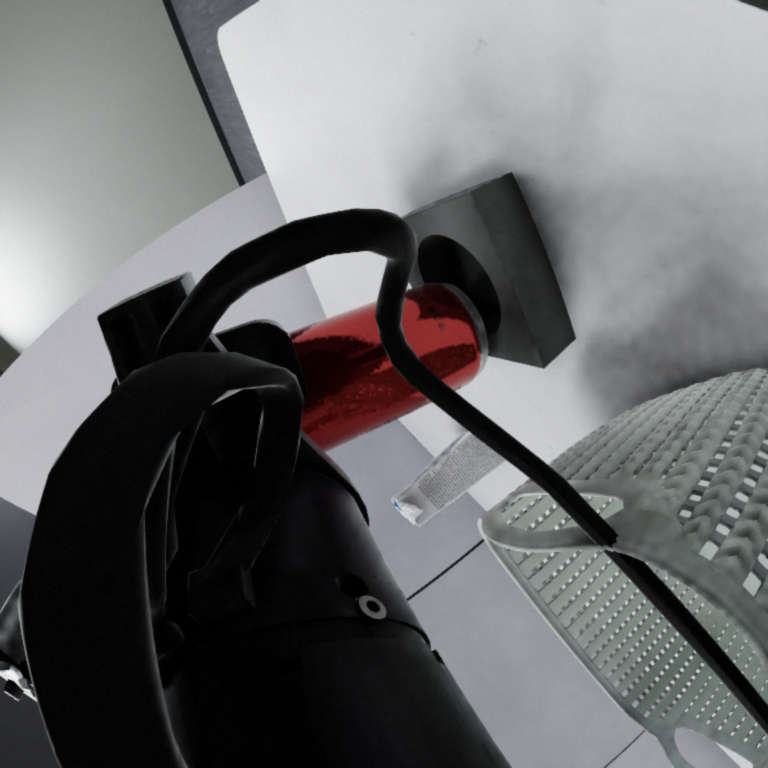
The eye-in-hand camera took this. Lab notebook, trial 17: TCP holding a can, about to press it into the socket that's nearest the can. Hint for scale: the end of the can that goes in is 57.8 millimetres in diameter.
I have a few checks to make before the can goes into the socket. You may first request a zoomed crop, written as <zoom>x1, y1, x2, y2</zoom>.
<zoom>270, 200, 580, 510</zoom>
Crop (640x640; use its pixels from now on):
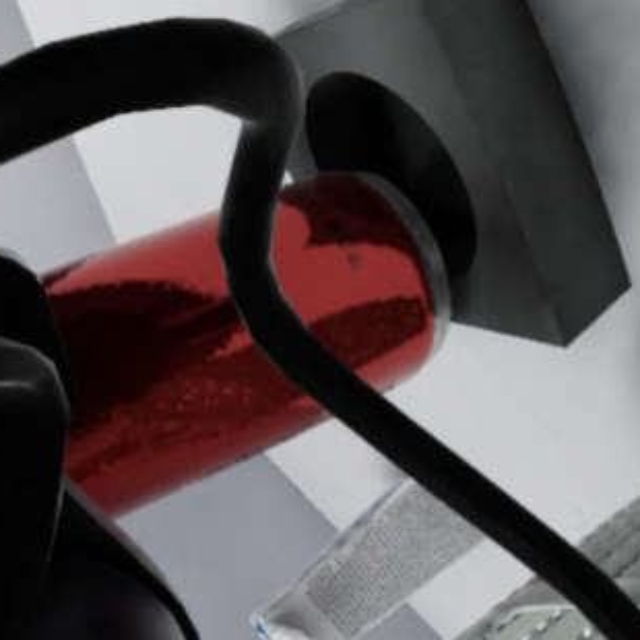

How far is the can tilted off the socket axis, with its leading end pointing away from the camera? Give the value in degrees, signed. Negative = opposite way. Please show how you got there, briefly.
If it were straight, the can would be seen about 64° from end-on
It's seen about 59° from end-on
Its rear end leans 64 - 59 = 5° towards the camera, so its leading end points away from the camera
Answer: 5

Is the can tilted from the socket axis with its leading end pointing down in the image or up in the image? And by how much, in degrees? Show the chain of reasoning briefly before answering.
Leading end at [386, 268]
50 mm back along its center line: [217, 338]
If it were straight, that would be at [234, 378]
The difference has a component of 43.8 px up in the image
At about 4.2 px/mm, that's 43.8 / 4.2 = 10.4 mm
Its rear end leans asin(10.4 / 50) = 12° that way, so its leading end points down in the image
Answer: Down, 12°

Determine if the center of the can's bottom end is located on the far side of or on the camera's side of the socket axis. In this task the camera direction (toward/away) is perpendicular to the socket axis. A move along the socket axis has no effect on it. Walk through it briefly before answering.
Leading end at [386, 268], socket at [384, 182]
Gap along the axis ≈ 7.1 mm
Pushed straight in, it lands at [405, 254]
Its miss has a component of 25.0 px away from the camera
Scale that way ≈ 1.88 px/mm
Offset = 25.0 / 1.88 = 13.3 mm
Answer: Far side

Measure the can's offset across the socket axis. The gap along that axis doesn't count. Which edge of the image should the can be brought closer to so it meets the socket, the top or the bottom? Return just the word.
top

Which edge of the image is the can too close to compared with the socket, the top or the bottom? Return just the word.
bottom

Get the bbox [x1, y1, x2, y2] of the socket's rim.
[304, 72, 476, 284]

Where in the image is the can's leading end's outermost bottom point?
[427, 360]

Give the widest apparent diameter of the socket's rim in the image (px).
245 px

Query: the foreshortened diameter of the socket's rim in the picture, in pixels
122 px

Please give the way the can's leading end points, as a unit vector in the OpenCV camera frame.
[0.87, -0.38, 0.31]
